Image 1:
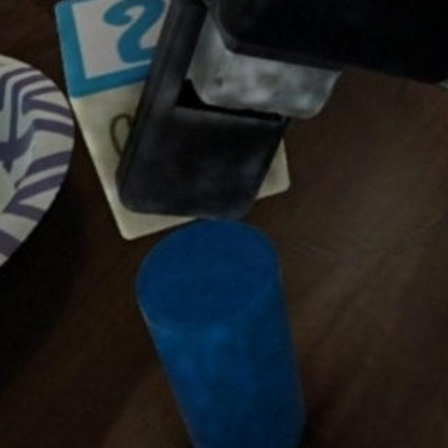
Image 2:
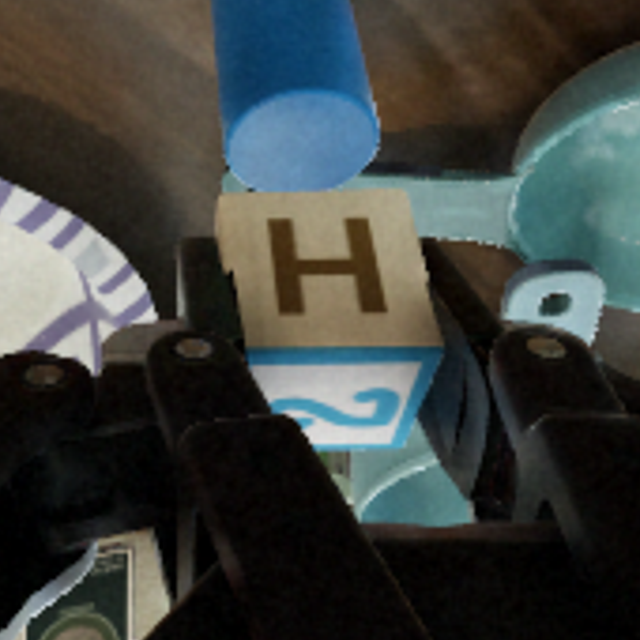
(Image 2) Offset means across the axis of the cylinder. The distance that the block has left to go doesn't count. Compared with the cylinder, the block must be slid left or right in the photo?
Right
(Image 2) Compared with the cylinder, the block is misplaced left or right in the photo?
Left
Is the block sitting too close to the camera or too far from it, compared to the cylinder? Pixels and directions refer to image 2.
Too close
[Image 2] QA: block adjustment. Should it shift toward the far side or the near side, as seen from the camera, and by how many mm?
Far side, 3.3 mm
